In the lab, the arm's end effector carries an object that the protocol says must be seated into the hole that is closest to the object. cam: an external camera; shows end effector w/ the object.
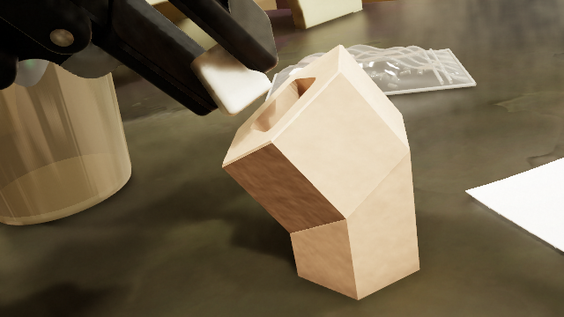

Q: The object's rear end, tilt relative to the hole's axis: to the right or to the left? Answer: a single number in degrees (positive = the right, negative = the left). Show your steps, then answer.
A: Leading end at (248, 102)
10 mm back along its center line: (226, 71)
If it were straight, that would be at (222, 75)
The difference has a component of 5.9 px to the right
At about 3.74 px/mm, that's 5.9 / 3.74 = 1.6 mm
Its rear end leans asin(1.6 / 10) = 9° that way, so its leading end points to the left
Answer: 9
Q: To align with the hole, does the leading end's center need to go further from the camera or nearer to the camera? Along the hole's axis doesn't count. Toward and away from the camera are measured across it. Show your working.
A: Leading end at (248, 102), hole at (281, 103)
Gap along the axis ≈ 6.1 mm
Pushed straight in, it lands at (263, 118)
Its miss has a component of 2.1 px further from the camera
Scale that way ≈ 0.73 px/mm
Offset = 2.1 / 0.73 = 2.9 mm
Answer: nearer
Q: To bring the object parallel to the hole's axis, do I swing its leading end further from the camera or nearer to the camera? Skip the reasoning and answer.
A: further
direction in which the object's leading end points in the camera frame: [0.56, 0.80, 0.21]
